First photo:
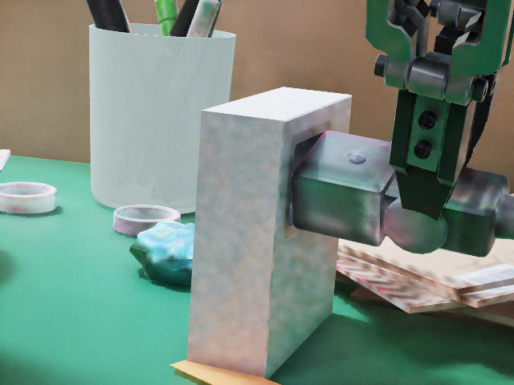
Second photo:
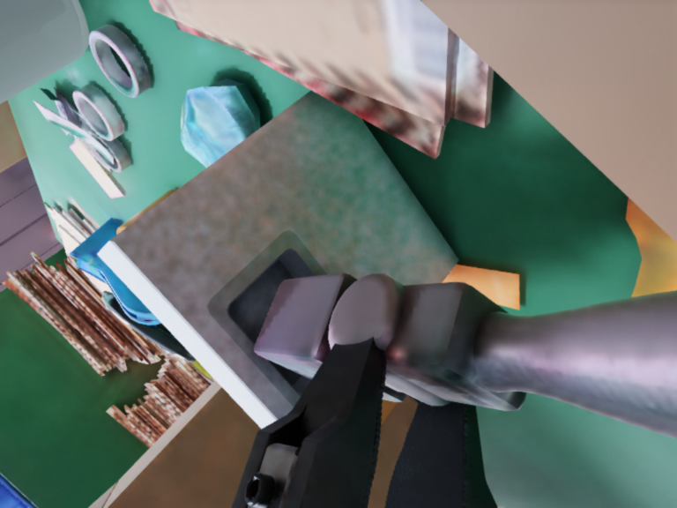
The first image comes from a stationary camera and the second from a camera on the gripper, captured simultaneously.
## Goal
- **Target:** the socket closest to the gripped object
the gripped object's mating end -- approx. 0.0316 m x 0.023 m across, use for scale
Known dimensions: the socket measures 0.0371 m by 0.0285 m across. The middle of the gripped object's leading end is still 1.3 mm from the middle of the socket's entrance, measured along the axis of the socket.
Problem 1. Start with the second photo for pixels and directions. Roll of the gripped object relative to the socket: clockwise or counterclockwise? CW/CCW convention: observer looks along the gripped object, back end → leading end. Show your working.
Across its leading end, its midline runs from (293, 371) to (320, 301)
Matched to the socket, that would run from (283, 363) to (329, 309)
So it's rolled about 22° counterclockwise
=> counterclockwise
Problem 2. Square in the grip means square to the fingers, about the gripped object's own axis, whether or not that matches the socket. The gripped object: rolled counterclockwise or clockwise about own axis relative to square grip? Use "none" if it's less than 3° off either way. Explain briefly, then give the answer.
Across its leading end, its midline runs from (293, 371) to (320, 301)
Square in the fingers, that would run from (293, 371) to (320, 301)
So it's rolled about 0°
=> none
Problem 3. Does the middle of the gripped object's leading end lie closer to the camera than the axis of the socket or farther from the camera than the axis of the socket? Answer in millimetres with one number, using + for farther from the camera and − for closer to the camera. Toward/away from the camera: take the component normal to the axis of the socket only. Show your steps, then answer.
The second photo: leading end at (307, 335), socket at (297, 322)
The first photo: leading end at (308, 177), socket at (308, 177)
Let g be the gap along the axis, d the offset away from the second photo's camera, and s the offset downward in the second photo
s ≈ 3.8 mm
In the second photo it looks 2.8 mm out along the axis: 0.46 g + 0.89 d - 0.03 s = 2.8
In the first photo it looks 0.0 mm out along the axis: 0.96 g - 0.15 d - 0.24 s = 0.0
Solving: g = 1.4 mm, d = 2.6 mm
=> 2.6
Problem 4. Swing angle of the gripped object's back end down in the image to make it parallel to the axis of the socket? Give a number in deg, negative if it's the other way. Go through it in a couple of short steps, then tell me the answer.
Leading end at (307, 335)
50 mm back along its center line: (432, 342)
If it were straight, that would be at (418, 339)
The difference has a component of 2.7 px down in the image
At about 4.72 px/mm, that's 2.7 / 4.72 = 0.6 mm
Its back end leans asin(0.6 / 50) = 1° that way, so its leading end points up in the image
=> -1
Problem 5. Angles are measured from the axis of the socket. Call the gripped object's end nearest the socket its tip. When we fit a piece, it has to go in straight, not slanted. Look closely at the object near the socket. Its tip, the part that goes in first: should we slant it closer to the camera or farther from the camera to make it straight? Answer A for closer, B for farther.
B
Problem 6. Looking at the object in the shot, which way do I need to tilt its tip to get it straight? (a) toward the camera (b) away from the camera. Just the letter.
b
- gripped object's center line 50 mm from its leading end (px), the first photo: (448, 207)
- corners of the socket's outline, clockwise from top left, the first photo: (294, 145), (326, 130), (320, 206), (288, 227)
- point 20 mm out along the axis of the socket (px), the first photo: (363, 185)
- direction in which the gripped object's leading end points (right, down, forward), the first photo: [-0.91, -0.20, 0.37]
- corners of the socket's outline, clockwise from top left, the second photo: (223, 309), (291, 245), (361, 333), (304, 401)
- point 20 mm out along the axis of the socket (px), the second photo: (332, 322)
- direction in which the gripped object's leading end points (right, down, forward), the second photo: [-0.60, 0.10, 0.80]
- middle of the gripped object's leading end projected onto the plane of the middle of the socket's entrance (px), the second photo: (305, 335)
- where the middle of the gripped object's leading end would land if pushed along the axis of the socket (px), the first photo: (304, 177)
